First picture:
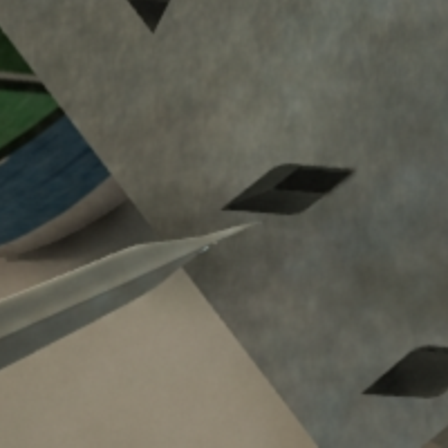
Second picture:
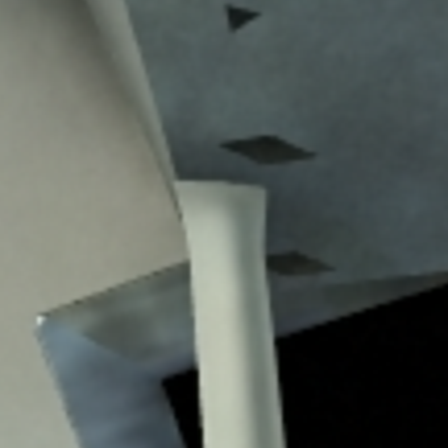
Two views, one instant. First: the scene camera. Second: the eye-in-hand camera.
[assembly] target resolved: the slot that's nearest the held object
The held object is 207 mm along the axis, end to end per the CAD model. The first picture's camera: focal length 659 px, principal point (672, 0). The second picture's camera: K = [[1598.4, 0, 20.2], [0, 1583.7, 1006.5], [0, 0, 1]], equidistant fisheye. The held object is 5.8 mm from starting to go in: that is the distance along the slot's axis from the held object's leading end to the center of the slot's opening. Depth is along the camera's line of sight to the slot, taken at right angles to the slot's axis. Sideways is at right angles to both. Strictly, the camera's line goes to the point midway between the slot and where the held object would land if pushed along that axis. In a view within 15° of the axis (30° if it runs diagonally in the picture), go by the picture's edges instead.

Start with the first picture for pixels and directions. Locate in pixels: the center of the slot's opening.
(289, 189)
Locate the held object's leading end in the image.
(197, 242)
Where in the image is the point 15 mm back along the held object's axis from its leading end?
(74, 296)
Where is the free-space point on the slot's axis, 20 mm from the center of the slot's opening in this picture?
(167, 239)
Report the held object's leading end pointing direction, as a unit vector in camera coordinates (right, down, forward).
[-0.07, 0.08, 0.99]
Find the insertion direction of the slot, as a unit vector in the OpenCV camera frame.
[-0.09, 0.08, 0.99]
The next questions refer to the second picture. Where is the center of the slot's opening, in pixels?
(268, 150)
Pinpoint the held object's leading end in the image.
(220, 183)
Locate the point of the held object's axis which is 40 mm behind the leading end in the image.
(242, 406)
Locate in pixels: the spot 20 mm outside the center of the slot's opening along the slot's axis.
(283, 251)
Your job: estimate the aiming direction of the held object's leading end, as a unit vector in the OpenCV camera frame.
[0.00, -0.96, 0.27]
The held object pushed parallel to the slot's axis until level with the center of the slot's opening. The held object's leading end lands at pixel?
(216, 154)
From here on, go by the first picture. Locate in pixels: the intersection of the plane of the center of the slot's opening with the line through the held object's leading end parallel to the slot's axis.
(230, 226)
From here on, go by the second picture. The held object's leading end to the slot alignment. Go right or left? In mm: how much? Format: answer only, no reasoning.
Right, 7.2 mm
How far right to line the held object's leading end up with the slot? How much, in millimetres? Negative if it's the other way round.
+7.2
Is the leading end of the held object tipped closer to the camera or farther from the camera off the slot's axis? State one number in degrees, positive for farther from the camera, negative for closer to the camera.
0
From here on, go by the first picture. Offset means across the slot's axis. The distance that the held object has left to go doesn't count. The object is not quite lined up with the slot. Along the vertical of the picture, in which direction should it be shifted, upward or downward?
Upward
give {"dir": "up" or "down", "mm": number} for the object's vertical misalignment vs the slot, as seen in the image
{"dir": "down", "mm": 1.2}
